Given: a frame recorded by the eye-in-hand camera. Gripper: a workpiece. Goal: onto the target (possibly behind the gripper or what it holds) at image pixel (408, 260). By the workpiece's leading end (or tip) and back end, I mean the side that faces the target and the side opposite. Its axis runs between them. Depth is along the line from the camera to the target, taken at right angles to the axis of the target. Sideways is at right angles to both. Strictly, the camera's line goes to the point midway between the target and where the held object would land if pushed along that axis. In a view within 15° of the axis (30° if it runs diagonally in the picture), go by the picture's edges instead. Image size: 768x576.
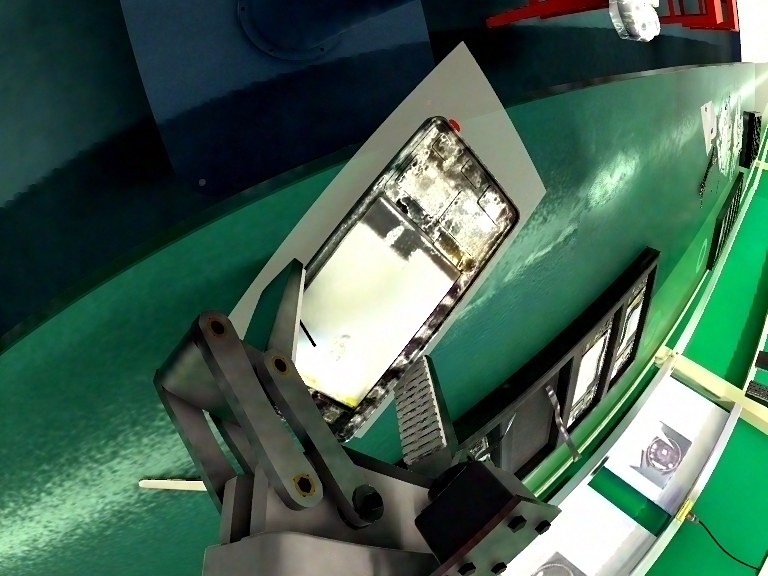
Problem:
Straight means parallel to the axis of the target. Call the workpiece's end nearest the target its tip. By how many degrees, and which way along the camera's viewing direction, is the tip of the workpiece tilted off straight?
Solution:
9.8° away from the camera

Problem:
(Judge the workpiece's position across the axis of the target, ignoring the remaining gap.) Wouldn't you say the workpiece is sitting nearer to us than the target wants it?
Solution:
Yes

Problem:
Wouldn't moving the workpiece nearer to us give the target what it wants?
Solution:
No

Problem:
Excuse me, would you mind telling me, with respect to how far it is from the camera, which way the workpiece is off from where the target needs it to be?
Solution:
Too near the camera

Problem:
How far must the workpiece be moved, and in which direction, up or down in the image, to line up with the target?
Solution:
17.1 mm up

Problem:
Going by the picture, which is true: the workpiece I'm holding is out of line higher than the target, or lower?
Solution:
lower
